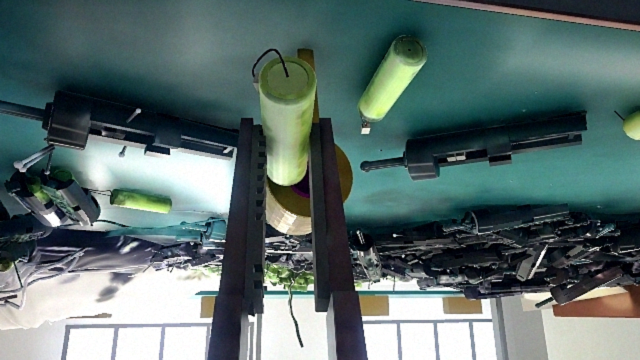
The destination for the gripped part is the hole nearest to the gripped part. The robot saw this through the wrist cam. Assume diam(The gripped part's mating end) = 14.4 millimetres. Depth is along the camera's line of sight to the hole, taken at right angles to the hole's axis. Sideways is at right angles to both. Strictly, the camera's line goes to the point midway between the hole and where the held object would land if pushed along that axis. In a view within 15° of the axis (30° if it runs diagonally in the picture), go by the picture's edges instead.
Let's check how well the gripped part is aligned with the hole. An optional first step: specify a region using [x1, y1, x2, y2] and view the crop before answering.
[190, 50, 360, 220]
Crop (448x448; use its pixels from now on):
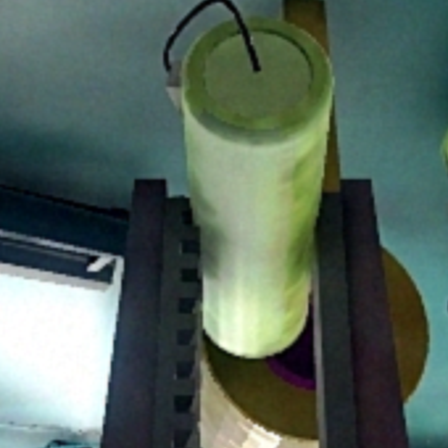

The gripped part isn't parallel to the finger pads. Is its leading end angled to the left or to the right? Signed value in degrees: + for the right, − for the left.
-1

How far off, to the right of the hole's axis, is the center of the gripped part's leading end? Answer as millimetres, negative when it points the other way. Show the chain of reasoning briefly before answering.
Leading end at (253, 312), hole at (317, 327)
Gap along the axis ≈ 4.4 mm
Pushed straight in, it lands at (249, 322)
Its miss has a component of 63.5 px to the left
Scale that way ≈ 7.17 px/mm
Offset = 63.5 / 7.17 = 8.9 mm
Answer: -8.9

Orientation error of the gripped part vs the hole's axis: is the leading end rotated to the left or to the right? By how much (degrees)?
right, 9°

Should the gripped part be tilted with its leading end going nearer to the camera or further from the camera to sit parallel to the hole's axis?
further

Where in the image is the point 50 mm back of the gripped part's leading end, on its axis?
(257, 82)

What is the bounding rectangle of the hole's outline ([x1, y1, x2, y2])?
[264, 277, 370, 380]

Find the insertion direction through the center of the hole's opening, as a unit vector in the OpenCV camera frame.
[-0.19, 0.28, 0.94]

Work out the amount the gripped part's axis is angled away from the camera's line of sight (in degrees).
26°

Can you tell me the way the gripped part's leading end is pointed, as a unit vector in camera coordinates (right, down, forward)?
[-0.08, 0.42, 0.91]
